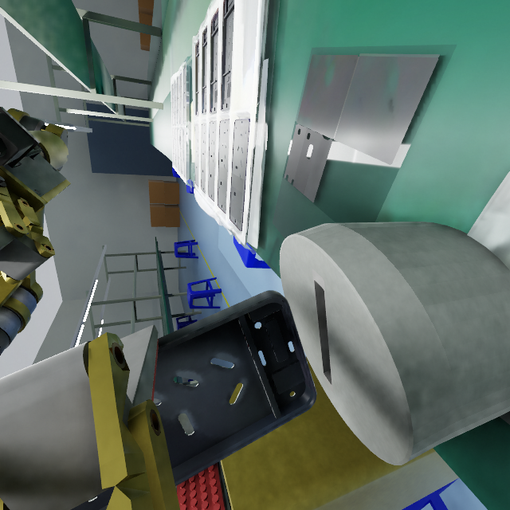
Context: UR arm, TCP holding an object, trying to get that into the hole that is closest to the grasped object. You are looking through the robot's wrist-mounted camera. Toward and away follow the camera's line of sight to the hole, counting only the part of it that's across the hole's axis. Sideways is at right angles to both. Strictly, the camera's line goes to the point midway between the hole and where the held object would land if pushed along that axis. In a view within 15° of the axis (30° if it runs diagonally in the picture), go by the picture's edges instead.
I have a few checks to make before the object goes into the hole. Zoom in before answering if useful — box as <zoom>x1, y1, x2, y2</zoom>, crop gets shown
<zoom>100, 210, 360, 470</zoom>
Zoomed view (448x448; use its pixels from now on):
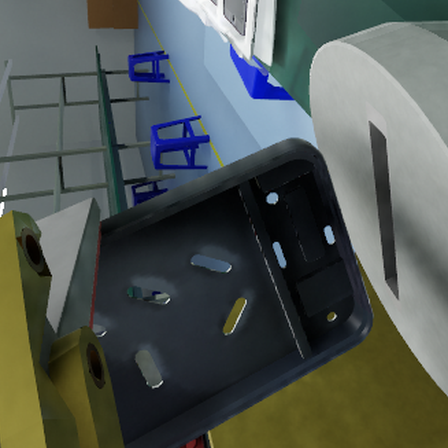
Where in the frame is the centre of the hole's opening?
(385, 220)
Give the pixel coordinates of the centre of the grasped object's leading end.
(346, 235)
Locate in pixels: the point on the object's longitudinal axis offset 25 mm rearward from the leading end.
(275, 271)
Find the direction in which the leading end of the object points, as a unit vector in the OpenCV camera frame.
[0.90, -0.37, 0.22]
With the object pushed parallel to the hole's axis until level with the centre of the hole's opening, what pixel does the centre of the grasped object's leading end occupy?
(386, 217)
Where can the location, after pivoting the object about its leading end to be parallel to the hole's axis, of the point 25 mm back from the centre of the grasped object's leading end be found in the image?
(273, 266)
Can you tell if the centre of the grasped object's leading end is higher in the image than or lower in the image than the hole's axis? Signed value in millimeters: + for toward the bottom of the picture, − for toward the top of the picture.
-1
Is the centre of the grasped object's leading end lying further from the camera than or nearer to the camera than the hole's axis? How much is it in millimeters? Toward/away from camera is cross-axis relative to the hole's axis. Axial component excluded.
Nearer, 2 mm
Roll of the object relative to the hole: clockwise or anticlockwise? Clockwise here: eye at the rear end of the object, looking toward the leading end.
Anticlockwise
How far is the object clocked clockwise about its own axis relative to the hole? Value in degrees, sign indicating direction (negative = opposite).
-15
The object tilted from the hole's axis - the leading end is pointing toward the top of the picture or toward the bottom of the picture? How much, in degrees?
Up, 4 deg
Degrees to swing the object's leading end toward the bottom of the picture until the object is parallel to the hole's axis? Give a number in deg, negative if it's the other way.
4
